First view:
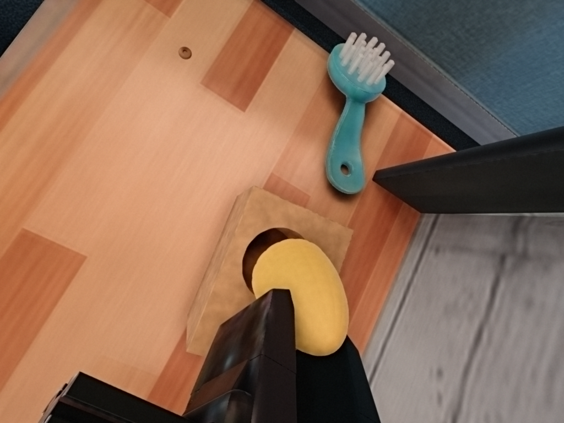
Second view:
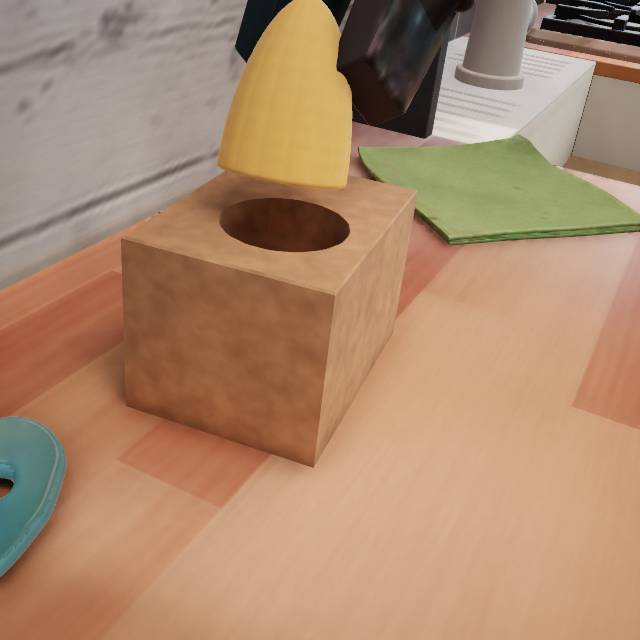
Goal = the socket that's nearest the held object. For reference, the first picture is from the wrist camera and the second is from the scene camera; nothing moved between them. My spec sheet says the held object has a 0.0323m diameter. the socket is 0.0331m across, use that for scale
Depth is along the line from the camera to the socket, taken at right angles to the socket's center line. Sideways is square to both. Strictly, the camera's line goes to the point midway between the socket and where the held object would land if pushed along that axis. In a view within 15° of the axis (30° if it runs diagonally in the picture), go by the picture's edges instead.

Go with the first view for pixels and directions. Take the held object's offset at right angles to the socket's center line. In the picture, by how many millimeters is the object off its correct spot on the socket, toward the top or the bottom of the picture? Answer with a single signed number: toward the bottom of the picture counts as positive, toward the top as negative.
+2 mm

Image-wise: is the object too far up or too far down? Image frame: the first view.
Too far down

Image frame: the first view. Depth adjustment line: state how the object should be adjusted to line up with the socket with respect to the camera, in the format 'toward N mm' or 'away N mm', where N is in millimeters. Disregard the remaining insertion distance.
toward 3 mm
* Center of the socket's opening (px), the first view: [279, 265]
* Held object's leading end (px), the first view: [291, 276]
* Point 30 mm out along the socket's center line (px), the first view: [305, 276]
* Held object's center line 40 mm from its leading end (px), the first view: [328, 338]
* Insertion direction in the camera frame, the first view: [-0.30, 0.05, 0.95]
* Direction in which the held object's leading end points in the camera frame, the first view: [-0.22, -0.21, 0.95]
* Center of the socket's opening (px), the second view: [285, 223]
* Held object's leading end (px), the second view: [281, 177]
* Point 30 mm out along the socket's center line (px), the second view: [294, 105]
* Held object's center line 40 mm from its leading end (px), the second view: [307, 8]
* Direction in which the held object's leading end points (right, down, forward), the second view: [-0.17, 0.95, 0.26]
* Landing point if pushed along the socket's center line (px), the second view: [278, 217]
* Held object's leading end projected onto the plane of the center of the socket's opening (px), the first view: [283, 272]
